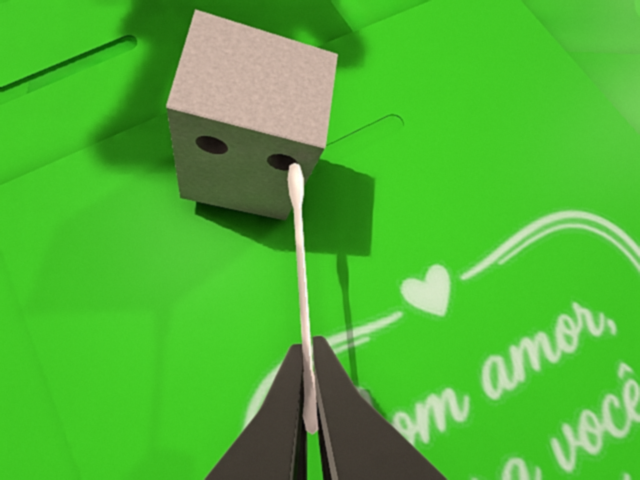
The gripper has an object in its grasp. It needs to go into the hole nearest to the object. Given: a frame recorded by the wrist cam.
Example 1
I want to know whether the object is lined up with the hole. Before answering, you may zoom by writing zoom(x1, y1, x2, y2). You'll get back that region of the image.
zoom(230, 100, 360, 230)
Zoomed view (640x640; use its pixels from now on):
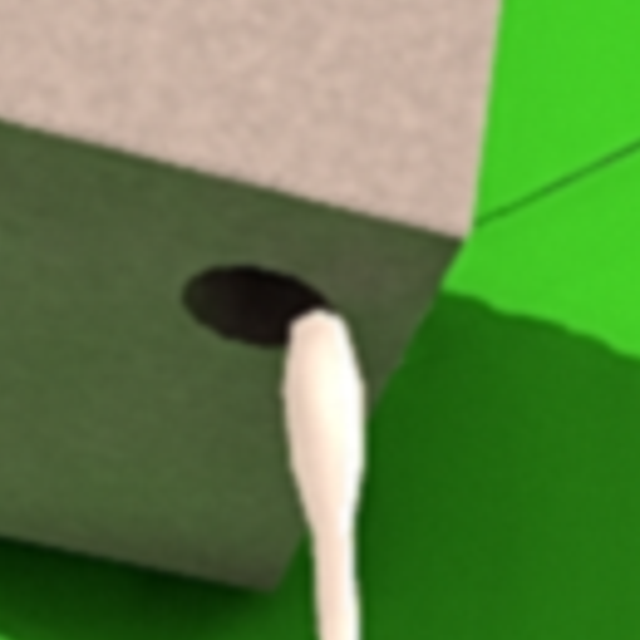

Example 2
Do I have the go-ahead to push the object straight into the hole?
Not yet. Tilt the object's tail end 11 degrees left, pivoting on its leading end. Shift the object 3.8 mm left and 3.7 mm away from the camera. Then guide it straight in.

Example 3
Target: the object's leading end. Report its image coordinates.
(317, 310)

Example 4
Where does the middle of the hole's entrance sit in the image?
(258, 308)

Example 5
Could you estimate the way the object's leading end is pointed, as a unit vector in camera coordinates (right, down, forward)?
[-0.08, -0.94, 0.32]

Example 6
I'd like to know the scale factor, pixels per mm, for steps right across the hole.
15.2

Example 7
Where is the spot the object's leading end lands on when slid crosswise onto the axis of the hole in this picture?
(255, 328)

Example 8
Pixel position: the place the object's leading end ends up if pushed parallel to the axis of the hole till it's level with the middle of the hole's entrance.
(320, 290)

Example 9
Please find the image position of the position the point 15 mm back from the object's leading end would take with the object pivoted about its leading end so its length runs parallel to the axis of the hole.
(284, 521)

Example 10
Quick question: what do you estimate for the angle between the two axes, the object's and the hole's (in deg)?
11 degrees
